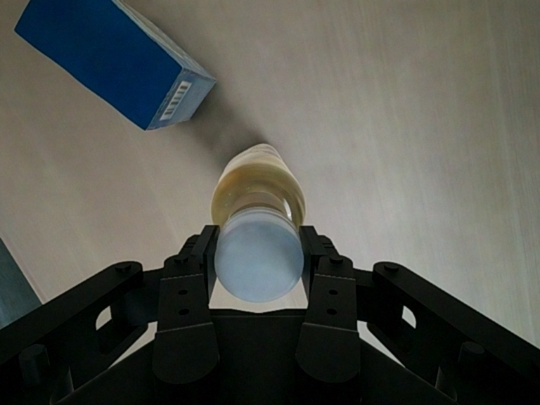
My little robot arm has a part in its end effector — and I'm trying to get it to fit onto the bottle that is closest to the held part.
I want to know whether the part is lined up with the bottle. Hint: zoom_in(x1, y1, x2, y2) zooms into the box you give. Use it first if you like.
zoom_in(180, 150, 330, 300)
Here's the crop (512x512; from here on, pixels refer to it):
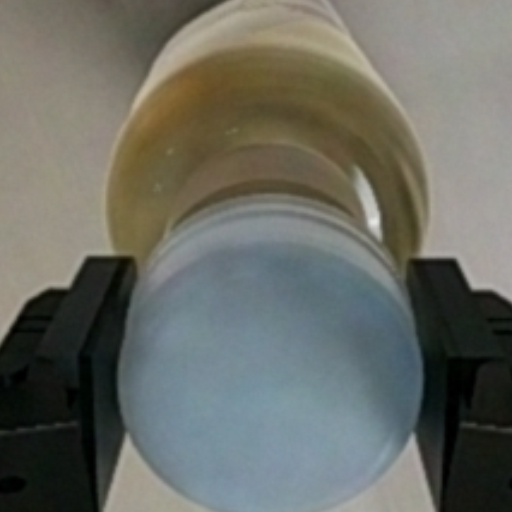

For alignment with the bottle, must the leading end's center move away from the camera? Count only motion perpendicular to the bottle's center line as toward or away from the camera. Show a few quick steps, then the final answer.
Leading end at (270, 327), bottle at (268, 289)
Gap along the axis ≈ 9.2 mm
Pushed straight on, it lands at (270, 303)
Its miss has a component of 14.2 px away from the camera
Scale that way ≈ 6.08 px/mm
Offset = 14.2 / 6.08 = 2.3 mm
Answer: no

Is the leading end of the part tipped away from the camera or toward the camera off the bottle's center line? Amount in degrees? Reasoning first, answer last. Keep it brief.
If it were straight, the part would be seen about 23° from end-on
It's seen about 25° from end-on
Its back end leans 25 - 23 = 2° away from the camera, so its leading end points toward the camera
Answer: toward, 2°
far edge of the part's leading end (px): (270, 451)
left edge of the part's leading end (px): (128, 328)
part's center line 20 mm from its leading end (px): (271, 393)
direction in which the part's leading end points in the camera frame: [-0.04, -0.29, 0.96]
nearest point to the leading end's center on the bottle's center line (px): (268, 312)
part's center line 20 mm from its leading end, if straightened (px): (271, 389)
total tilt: 2°
